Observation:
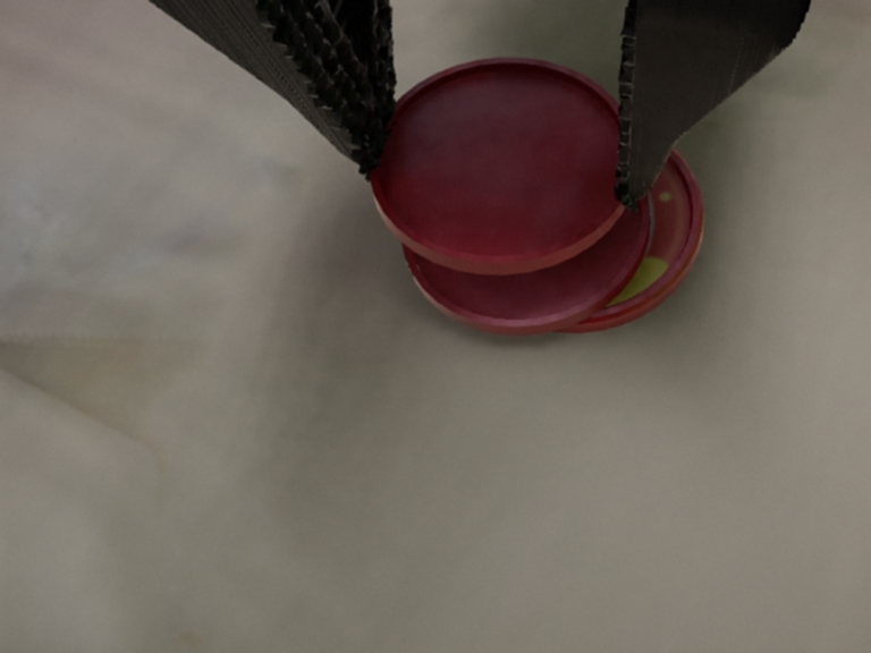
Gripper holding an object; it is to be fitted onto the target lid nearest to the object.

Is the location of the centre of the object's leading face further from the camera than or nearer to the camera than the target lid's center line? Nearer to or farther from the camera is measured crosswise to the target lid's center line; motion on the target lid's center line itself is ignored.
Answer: further
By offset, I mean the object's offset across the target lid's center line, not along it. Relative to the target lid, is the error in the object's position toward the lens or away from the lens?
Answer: Away from the lens
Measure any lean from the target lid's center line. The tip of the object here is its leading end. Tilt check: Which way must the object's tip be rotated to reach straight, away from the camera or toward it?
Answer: The tip must be rotated 3° away from the camera.
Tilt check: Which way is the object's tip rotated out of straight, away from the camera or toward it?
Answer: The tip is rotated 3° toward the camera.
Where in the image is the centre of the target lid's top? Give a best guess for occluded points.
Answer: (523, 215)
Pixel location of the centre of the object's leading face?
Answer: (502, 169)
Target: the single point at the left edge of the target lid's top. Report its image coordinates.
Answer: (400, 244)
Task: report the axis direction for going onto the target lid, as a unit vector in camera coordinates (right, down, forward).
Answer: [0.18, 0.47, 0.86]
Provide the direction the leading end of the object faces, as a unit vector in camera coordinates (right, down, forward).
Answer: [0.09, 0.54, 0.84]
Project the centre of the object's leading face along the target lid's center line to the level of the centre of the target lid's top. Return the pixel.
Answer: (512, 213)
